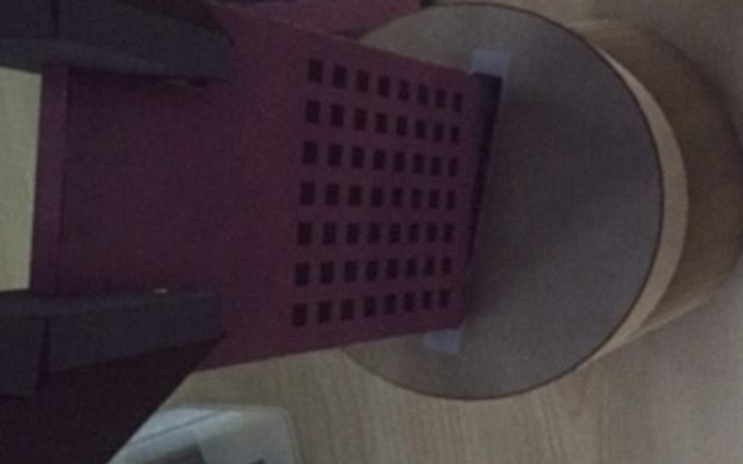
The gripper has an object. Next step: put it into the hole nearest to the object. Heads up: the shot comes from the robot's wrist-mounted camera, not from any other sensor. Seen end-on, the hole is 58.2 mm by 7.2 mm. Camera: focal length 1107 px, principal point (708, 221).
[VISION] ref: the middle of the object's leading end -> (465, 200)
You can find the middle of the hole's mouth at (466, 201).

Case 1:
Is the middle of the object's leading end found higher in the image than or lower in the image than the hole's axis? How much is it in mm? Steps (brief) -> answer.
Leading end at (465, 200), hole at (466, 201)
Gap along the axis ≈ 0.8 mm
Pushed straight in, it lands at (466, 200)
Its miss has a component of 0.4 px up in the image
Scale that way ≈ 4.44 px/mm
Offset = 0.4 / 4.44 = 0.1 mm
Final answer: 0.1 mm higher

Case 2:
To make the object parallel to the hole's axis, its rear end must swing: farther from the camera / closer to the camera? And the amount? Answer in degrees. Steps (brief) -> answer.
Leading end at (465, 200)
50 mm back along its center line: (330, 194)
If it were straight, that would be at (372, 194)
The difference has a component of 44.2 px farther from the camera
At about 5.31 px/mm, that's 44.2 / 5.31 = 8.3 mm
Its rear end leans asin(8.3 / 50) = 10° that way, so its leading end points closer to the camera
Final answer: 10° closer

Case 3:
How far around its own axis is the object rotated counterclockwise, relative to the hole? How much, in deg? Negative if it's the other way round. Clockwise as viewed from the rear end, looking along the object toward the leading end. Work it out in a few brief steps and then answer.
Across its leading end, its midline runs from (457, 321) to (473, 79)
Matched to the hole, that would run from (445, 319) to (485, 80)
So it's rolled about 6° counterclockwise
Final answer: 6

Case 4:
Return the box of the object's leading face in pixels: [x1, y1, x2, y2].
[449, 79, 482, 322]

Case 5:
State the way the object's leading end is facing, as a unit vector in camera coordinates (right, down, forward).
[0.28, 0.01, 0.96]

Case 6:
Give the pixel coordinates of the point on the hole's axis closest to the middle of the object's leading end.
(464, 201)
